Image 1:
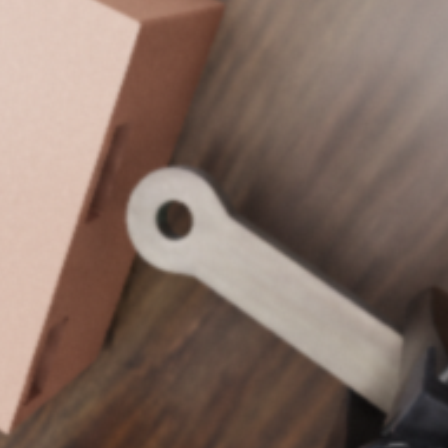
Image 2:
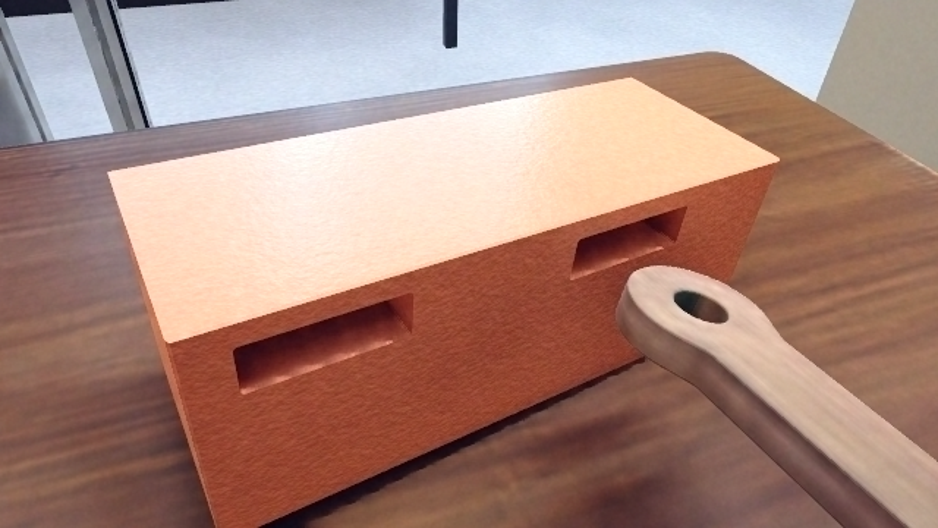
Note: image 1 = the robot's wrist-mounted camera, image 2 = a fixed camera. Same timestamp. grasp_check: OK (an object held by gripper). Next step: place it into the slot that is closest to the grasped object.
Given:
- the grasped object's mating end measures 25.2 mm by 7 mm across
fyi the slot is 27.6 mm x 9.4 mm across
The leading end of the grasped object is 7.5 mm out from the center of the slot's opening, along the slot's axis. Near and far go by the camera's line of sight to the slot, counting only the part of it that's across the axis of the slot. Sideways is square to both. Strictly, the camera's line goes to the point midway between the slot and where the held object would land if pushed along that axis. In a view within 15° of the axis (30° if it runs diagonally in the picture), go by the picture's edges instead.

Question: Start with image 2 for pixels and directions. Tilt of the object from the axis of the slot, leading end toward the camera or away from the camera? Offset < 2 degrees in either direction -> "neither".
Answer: Away
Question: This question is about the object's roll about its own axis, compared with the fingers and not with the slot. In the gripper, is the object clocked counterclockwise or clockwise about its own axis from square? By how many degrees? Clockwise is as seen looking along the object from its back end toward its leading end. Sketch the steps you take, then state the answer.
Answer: Across its leading end, its midline runs from (638, 296) to (652, 264)
Square in the fingers, that would run from (641, 295) to (649, 265)
So it's rolled about 12° clockwise
Final answer: 12 degrees clockwise
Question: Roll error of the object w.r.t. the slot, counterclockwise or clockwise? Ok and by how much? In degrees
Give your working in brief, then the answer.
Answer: Across its leading end, its midline runs from (638, 296) to (652, 264)
Matched to the slot, that would run from (641, 295) to (649, 265)
So it's rolled about 11° clockwise
Final answer: 11 degrees clockwise
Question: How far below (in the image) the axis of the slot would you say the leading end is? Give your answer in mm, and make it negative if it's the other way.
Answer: +3.8
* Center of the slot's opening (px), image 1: (109, 172)
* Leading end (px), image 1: (138, 190)
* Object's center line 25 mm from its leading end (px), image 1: (220, 247)
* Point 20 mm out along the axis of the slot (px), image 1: (178, 211)
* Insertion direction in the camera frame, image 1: [-0.84, -0.46, 0.28]
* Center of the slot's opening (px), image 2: (630, 242)
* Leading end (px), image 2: (645, 280)
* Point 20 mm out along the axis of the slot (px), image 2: (709, 304)
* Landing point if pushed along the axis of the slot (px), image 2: (618, 258)
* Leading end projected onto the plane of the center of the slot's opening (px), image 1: (113, 176)
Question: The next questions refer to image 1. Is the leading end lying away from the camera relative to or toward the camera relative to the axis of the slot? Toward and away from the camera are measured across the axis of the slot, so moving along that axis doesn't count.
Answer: Away
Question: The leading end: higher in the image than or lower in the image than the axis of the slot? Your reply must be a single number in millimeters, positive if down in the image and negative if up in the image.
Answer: +0.2
